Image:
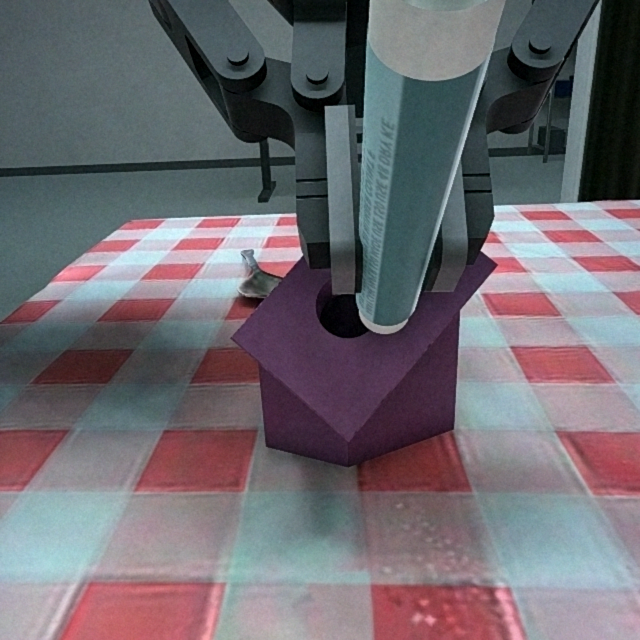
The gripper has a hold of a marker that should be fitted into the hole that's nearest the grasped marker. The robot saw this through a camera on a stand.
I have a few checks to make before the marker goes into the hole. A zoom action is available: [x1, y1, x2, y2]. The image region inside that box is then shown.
[270, 190, 500, 420]
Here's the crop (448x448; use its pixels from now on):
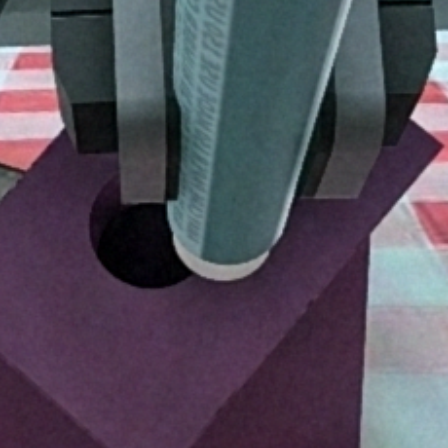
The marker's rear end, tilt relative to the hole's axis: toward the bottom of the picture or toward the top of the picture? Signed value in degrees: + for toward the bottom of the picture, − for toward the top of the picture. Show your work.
Leading end at (222, 236)
50 mm back along its center line: (252, 58)
If it were straight, that would be at (257, 169)
The difference has a component of 113.8 px toward the top of the picture
At about 9.78 px/mm, that's 113.8 / 9.78 = 11.6 mm
Its rear end leans asin(11.6 / 50) = 13° that way, so its leading end points toward the bottom of the picture
Answer: -13
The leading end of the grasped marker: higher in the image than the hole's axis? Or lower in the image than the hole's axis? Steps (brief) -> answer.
Leading end at (222, 236), hole at (151, 226)
Gap along the axis ≈ 4.9 mm
Pushed straight in, it lands at (219, 241)
Its miss has a component of 15.2 px toward the bottom of the picture
Scale that way ≈ 6.79 px/mm
Offset = 15.2 / 6.79 = 2.2 mm
Answer: lower
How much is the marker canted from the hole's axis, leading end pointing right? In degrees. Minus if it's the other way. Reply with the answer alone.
0
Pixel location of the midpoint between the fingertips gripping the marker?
(240, 115)
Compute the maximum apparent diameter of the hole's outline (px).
126
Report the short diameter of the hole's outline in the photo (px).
124
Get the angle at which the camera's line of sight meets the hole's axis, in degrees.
8
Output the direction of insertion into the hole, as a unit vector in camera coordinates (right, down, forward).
[0.04, 0.12, 0.99]
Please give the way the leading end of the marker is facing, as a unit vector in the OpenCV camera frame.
[0.04, 0.35, 0.94]
